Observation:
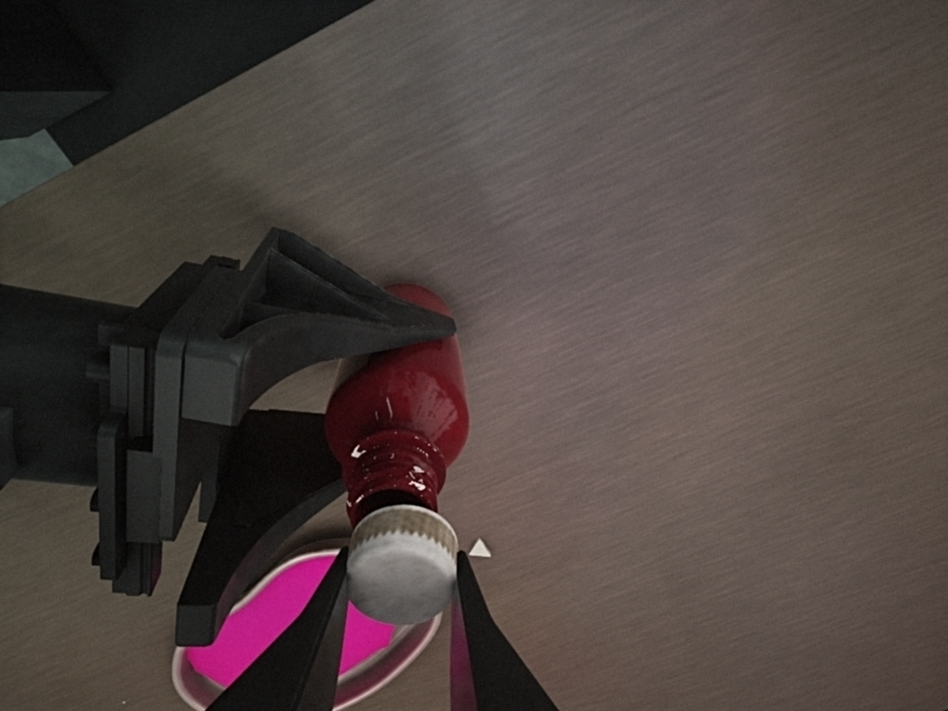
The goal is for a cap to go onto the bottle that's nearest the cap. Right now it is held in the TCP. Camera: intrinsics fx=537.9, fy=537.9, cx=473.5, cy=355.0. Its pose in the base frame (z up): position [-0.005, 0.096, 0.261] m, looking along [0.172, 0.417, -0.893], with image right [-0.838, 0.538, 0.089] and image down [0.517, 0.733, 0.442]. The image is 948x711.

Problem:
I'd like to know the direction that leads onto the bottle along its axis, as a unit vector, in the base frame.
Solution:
[0.00, 0.00, -1.00]

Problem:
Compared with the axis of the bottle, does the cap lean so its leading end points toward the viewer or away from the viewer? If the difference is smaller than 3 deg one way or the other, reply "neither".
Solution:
neither

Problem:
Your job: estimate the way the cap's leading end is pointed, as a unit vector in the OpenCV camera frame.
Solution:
[-0.03, -0.42, 0.91]

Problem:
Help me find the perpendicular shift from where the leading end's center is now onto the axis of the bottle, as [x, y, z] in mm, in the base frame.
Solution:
[0.5, -5.9, 0.0]

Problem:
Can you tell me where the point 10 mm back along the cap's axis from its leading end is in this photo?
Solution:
(401, 573)

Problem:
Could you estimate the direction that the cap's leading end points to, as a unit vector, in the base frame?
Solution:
[-0.04, 0.05, -1.00]

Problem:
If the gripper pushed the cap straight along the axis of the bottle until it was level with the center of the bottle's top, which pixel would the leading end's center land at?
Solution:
(405, 529)

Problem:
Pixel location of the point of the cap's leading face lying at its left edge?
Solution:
(351, 543)

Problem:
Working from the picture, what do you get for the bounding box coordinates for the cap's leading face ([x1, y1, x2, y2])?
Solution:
[351, 504, 457, 584]

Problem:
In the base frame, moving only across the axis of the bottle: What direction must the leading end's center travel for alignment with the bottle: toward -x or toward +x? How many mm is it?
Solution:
1 mm +x

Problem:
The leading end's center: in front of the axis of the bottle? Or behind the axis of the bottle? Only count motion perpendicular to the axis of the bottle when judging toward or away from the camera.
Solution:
behind

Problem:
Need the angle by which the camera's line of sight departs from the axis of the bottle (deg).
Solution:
43

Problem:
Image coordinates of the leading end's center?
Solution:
(404, 545)

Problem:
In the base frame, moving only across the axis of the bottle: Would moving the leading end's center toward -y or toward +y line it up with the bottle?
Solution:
-y

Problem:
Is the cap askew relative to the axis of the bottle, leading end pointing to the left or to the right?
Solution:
right

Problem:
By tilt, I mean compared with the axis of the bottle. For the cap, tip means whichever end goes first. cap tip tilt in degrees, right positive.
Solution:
3

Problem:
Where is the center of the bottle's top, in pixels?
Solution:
(391, 518)

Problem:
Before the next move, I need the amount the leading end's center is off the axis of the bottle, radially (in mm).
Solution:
6
